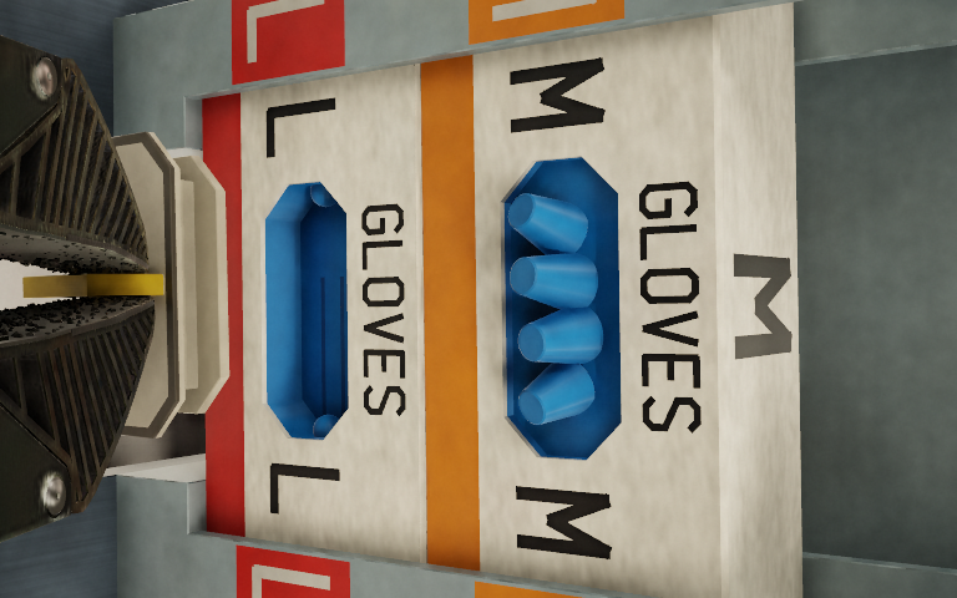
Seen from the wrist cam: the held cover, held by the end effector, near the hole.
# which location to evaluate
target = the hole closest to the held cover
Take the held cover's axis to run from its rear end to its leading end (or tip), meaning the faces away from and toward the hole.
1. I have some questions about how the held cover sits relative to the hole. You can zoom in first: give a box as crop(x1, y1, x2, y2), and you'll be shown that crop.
crop(0, 0, 500, 500)
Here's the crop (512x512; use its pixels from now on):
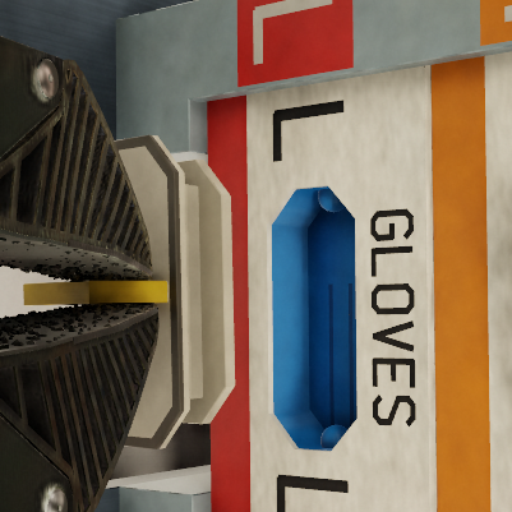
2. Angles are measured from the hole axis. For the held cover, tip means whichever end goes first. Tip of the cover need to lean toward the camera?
No
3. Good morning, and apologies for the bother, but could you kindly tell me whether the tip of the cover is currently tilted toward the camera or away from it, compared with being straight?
Toward
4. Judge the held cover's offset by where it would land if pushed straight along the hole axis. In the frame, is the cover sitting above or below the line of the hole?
Above
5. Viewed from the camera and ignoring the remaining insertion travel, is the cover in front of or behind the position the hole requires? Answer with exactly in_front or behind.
in_front
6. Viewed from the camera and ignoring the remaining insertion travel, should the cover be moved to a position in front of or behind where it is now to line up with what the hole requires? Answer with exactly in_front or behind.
behind
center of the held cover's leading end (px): (190, 292)
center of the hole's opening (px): (310, 318)
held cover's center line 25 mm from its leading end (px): (75, 293)
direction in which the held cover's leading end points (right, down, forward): [0.60, -0.02, 0.80]
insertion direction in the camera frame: [0.55, 0.00, 0.83]
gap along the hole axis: 35.9 mm
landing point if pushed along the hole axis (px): (317, 293)
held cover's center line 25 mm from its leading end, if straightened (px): (80, 291)
